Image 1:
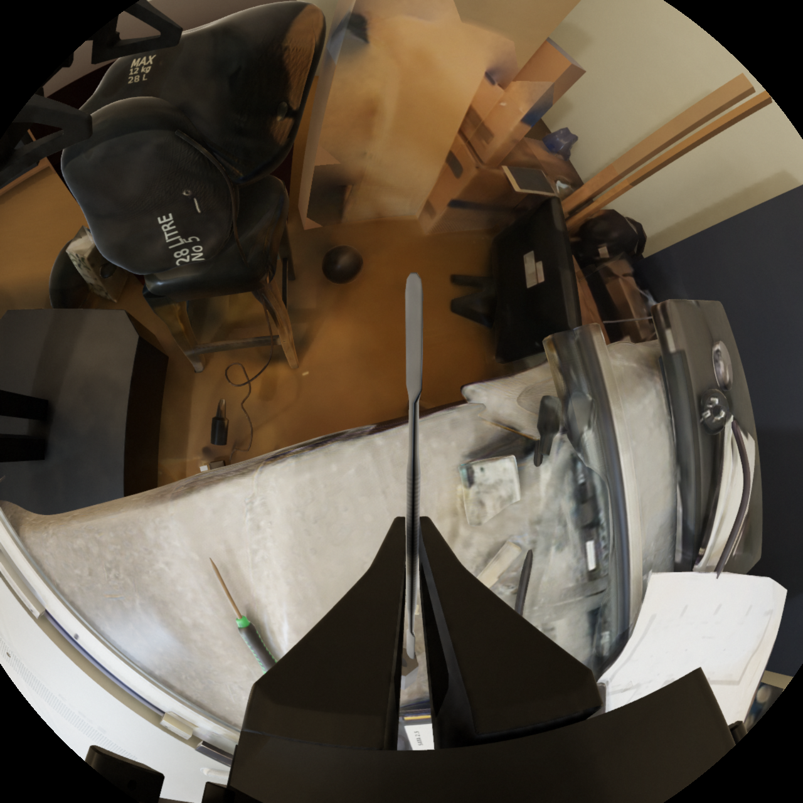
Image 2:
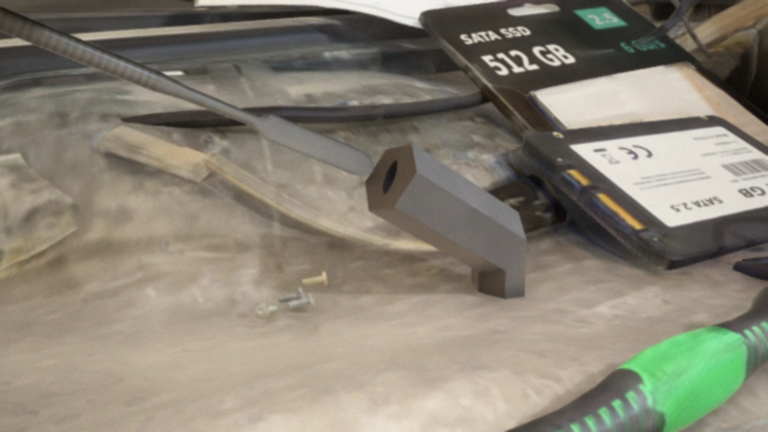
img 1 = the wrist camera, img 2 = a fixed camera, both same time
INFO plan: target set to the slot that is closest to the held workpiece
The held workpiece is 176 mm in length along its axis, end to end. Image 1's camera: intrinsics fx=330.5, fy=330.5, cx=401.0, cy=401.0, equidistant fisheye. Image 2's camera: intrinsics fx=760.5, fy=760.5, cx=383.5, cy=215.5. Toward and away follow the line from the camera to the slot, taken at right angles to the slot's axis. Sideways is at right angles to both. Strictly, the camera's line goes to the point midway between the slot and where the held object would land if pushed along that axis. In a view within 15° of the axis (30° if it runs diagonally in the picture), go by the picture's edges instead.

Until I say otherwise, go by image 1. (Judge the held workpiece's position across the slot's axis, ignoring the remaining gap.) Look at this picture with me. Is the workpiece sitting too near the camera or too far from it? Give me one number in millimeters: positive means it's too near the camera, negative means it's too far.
-1.8 mm

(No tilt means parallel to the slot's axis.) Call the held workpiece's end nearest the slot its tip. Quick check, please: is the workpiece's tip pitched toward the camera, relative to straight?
Yes

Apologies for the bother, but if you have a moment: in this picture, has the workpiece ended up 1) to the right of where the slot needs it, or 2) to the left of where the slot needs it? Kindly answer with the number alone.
1

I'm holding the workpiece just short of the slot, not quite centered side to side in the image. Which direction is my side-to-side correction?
Leftward.
